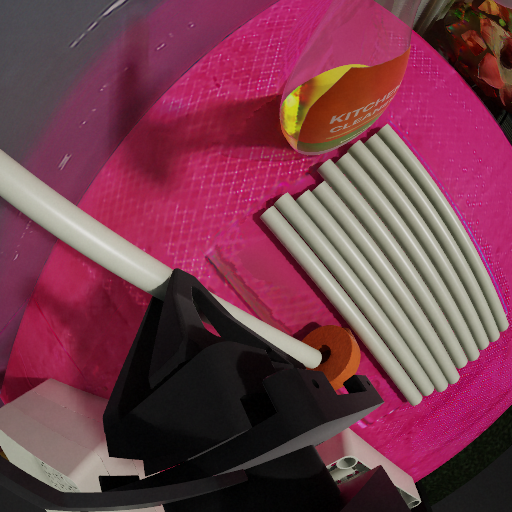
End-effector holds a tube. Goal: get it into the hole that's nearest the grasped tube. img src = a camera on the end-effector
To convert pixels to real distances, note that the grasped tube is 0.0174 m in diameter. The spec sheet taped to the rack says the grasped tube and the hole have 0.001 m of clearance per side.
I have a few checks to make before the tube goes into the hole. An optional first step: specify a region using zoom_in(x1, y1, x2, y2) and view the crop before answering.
zoom_in(270, 290, 370, 390)
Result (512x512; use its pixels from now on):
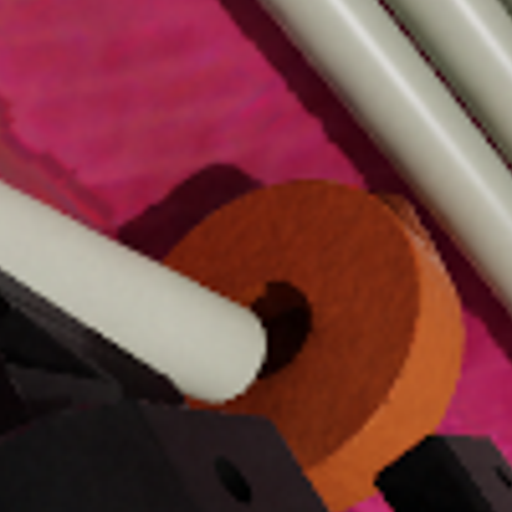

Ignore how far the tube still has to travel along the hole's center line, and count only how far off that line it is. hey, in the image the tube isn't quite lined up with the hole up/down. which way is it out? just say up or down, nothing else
down

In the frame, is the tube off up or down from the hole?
down

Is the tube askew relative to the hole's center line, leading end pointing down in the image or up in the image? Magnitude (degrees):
7.0° up

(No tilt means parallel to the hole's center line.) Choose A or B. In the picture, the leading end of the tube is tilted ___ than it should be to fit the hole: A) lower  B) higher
B

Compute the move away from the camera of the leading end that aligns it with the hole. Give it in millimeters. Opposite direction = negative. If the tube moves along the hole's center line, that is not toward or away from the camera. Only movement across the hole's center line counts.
+3

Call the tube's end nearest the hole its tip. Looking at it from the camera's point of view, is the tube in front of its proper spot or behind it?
front

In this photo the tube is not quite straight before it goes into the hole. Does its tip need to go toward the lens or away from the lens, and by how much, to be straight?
Toward the lens, 5.5°

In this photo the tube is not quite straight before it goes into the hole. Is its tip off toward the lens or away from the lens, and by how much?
Away from the lens, 5.5°

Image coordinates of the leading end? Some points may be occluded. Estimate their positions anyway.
(220, 352)

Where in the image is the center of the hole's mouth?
(262, 329)

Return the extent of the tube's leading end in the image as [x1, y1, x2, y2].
[176, 303, 264, 402]

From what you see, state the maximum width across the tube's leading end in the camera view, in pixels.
103

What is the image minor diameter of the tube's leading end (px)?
83

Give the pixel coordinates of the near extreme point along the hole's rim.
(297, 355)

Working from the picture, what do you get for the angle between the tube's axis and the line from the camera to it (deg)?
34.9

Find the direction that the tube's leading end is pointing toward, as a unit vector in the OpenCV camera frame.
[0.67, 0.51, 0.54]

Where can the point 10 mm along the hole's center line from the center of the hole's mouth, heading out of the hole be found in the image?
(234, 307)

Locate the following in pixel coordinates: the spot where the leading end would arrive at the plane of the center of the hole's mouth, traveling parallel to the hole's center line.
(246, 372)

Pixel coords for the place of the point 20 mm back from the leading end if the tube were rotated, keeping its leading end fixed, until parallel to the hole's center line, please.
(157, 305)
